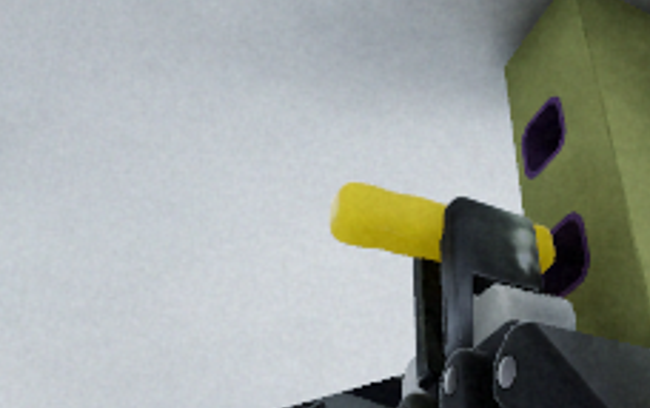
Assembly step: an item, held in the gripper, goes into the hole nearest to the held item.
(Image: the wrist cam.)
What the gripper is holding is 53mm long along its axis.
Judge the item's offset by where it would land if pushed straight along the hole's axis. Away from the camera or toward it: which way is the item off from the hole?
toward
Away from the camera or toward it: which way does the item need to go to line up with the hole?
away
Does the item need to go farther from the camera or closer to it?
Farther from the camera, by 2.8 mm.
